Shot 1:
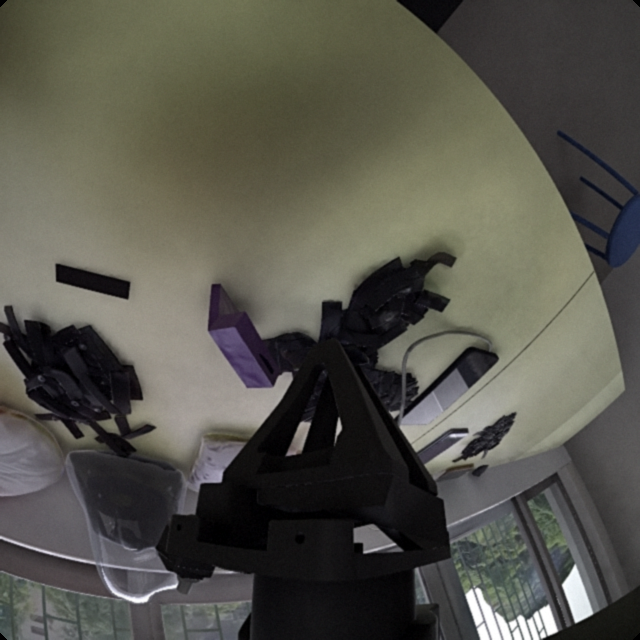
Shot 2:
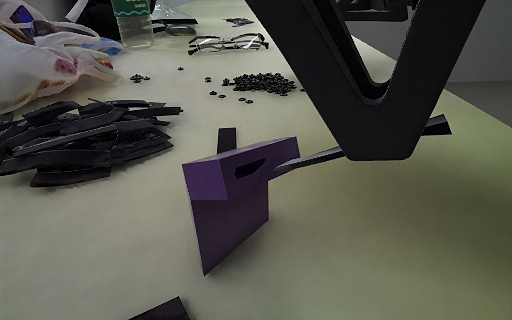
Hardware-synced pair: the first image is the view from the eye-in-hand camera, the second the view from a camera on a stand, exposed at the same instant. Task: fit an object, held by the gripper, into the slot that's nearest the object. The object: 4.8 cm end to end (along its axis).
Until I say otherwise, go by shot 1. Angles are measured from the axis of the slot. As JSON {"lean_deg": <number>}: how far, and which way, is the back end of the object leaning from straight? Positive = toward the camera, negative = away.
{"lean_deg": 10}

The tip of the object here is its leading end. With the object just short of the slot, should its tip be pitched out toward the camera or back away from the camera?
Out toward the camera
